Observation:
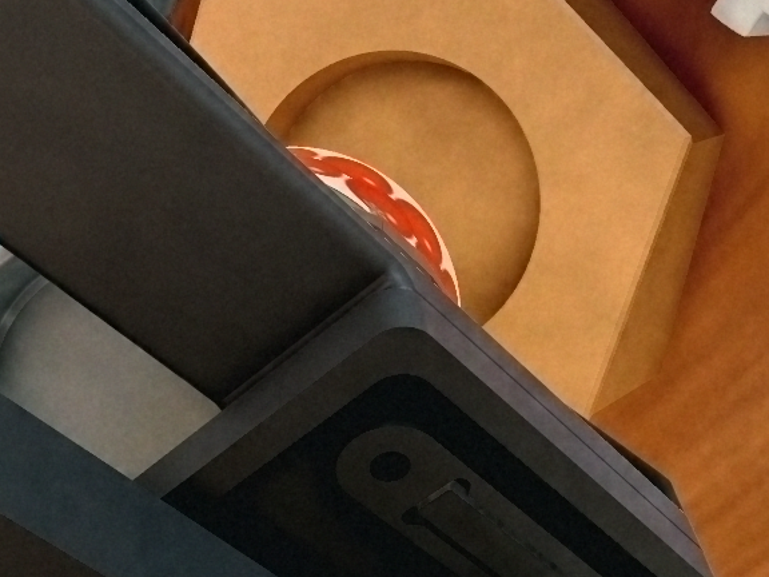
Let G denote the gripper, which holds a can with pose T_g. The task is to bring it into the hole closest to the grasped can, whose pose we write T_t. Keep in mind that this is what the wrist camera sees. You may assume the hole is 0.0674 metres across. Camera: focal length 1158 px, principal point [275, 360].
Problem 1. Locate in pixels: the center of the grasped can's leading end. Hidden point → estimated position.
[298, 310]
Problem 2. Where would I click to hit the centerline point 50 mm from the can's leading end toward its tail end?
[214, 383]
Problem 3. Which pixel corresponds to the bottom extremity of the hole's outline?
[397, 360]
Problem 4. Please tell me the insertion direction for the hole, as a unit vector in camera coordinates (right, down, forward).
[0.34, -0.11, 0.93]
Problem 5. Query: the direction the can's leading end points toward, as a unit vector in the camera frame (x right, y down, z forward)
[0.29, -0.27, 0.92]
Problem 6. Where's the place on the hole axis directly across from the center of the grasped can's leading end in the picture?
[342, 205]
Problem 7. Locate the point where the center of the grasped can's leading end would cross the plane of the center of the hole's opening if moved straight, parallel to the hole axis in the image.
[344, 300]
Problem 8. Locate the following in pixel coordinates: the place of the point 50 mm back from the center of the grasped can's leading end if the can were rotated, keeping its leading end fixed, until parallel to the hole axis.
[196, 332]
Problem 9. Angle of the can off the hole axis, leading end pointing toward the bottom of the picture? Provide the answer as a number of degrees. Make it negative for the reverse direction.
-10
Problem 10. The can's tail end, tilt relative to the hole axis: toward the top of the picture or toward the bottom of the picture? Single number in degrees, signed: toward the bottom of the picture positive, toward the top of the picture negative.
10
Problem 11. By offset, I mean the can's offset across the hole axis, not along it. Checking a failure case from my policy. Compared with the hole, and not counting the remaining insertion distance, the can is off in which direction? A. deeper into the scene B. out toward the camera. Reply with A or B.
A
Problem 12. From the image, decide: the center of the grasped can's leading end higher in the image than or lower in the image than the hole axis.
lower
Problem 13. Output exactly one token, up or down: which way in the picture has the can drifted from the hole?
down
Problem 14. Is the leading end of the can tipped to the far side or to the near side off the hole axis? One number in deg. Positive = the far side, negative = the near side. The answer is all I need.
2
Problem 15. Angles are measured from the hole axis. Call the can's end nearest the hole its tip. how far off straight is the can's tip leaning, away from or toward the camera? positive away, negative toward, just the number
+2°
